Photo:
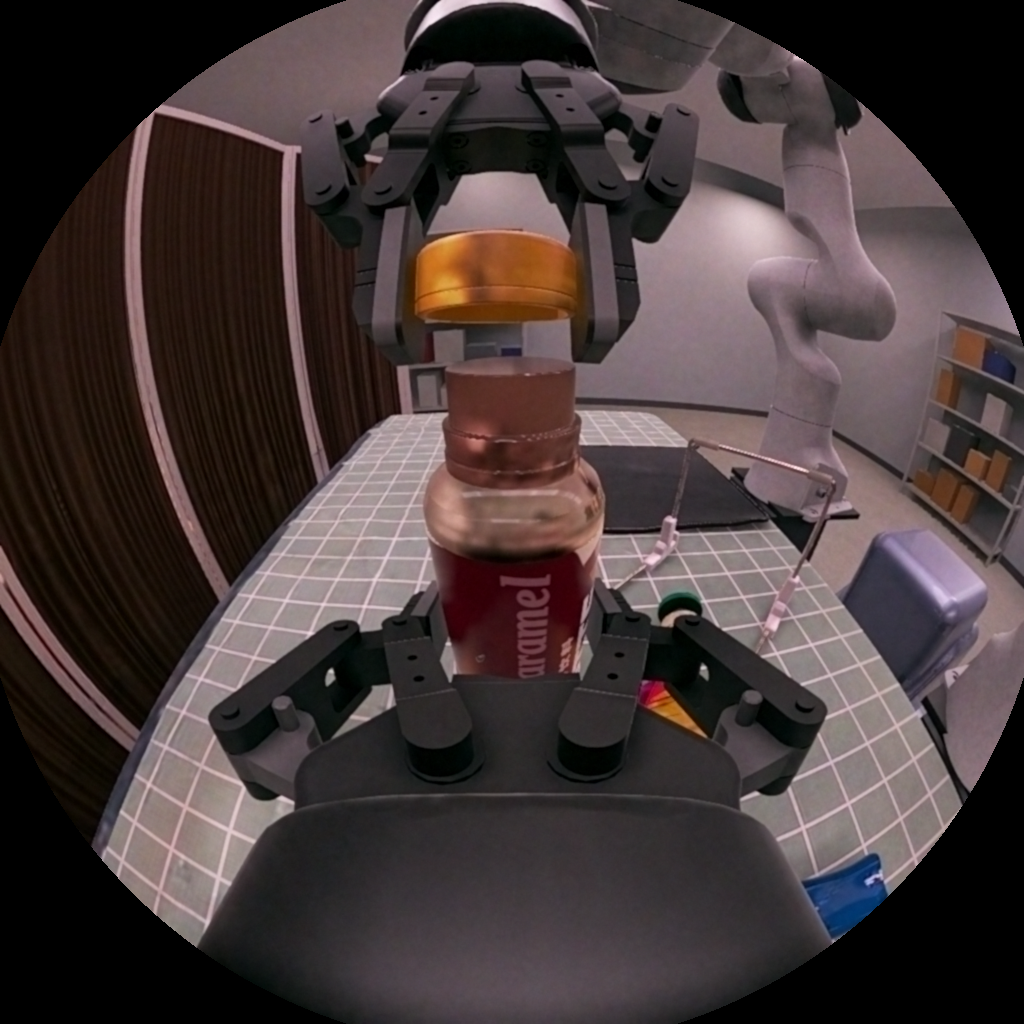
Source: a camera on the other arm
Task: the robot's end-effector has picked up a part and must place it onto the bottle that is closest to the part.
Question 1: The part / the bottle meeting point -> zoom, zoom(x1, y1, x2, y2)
zoom(370, 150, 640, 420)
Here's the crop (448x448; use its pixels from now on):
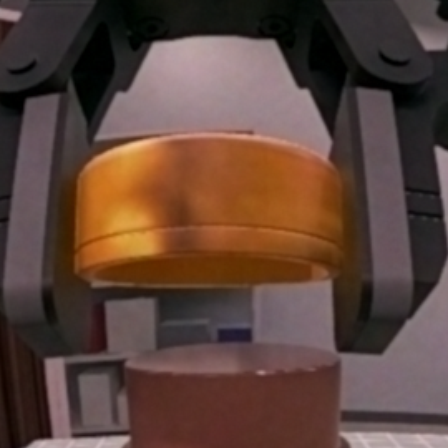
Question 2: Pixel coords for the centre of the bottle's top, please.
(232, 354)
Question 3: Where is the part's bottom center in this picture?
(209, 273)
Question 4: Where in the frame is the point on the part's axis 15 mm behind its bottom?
(209, 181)
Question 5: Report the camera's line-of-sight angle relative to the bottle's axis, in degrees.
82 deg
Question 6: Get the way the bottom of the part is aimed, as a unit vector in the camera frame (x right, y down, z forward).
[0.00, 0.92, 0.39]
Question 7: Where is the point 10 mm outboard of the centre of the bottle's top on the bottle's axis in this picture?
(231, 292)
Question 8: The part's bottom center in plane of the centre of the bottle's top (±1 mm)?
No
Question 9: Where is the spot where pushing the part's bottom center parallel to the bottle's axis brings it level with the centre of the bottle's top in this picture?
(211, 356)
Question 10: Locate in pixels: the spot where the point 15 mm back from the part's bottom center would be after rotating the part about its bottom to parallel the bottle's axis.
(207, 178)
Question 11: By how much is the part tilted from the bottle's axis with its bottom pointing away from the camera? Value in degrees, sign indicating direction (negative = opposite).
-8
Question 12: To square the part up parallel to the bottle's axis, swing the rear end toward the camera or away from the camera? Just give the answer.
Toward
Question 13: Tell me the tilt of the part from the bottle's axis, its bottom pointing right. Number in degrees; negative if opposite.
-1
